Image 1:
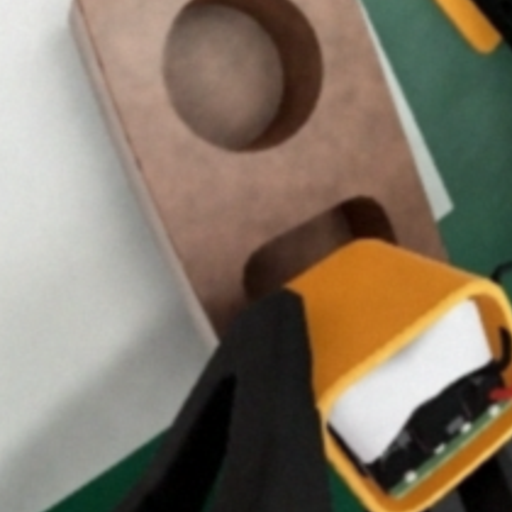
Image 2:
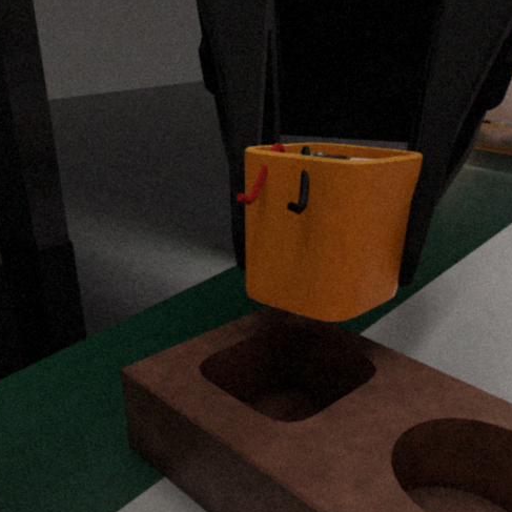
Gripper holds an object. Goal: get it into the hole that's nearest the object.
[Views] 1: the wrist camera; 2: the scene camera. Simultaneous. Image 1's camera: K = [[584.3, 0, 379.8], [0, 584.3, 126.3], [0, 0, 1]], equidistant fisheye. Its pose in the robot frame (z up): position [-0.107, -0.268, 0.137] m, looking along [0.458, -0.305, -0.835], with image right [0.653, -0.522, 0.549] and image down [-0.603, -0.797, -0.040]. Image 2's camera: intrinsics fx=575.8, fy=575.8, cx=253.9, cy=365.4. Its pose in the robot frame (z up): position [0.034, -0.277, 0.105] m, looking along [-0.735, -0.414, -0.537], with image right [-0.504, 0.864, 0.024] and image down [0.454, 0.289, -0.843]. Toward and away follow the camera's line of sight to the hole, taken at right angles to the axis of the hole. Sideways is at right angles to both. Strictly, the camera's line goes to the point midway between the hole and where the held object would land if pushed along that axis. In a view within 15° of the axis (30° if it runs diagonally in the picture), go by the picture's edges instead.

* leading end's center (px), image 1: (337, 329)
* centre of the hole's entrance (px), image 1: (336, 291)
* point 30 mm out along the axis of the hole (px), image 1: (418, 323)
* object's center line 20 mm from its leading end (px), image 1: (391, 373)
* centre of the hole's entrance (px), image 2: (288, 367)
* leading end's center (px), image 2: (321, 296)
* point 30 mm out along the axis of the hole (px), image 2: (295, 255)
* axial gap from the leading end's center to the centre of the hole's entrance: 17.0 mm
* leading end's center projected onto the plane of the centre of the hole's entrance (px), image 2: (315, 355)
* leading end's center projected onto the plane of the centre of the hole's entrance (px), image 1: (298, 309)
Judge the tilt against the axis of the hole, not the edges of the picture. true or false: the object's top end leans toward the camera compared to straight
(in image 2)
false
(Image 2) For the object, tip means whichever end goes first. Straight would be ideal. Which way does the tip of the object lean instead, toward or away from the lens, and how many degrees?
Toward the lens, 7°
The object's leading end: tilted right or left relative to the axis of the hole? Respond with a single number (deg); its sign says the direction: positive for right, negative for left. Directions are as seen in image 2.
0
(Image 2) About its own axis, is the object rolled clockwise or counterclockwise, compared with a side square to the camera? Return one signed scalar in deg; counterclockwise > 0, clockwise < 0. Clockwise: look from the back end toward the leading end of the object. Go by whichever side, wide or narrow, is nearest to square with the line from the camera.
-31
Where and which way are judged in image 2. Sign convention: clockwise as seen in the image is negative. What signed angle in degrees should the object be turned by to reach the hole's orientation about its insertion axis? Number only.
-7
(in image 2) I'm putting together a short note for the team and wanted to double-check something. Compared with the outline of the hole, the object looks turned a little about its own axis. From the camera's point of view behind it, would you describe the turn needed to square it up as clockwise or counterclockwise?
Clockwise
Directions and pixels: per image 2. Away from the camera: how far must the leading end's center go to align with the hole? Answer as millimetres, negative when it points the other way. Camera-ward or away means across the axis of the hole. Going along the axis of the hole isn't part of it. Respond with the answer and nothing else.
-6.8
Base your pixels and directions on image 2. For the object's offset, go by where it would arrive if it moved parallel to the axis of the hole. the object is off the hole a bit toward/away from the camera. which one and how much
away, 6.8 mm
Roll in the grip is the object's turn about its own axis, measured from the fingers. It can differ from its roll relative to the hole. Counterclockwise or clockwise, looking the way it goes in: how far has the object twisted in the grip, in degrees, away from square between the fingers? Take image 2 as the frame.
clockwise, 29 degrees
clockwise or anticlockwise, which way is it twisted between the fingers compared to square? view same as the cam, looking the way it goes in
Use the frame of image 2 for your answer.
clockwise
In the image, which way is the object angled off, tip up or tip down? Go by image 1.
Tip up
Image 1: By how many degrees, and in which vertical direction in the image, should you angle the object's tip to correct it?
7° down
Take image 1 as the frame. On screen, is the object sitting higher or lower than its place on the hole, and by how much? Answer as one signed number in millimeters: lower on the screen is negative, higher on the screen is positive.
-7.0 mm
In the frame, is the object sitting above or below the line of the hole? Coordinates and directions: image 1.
Below
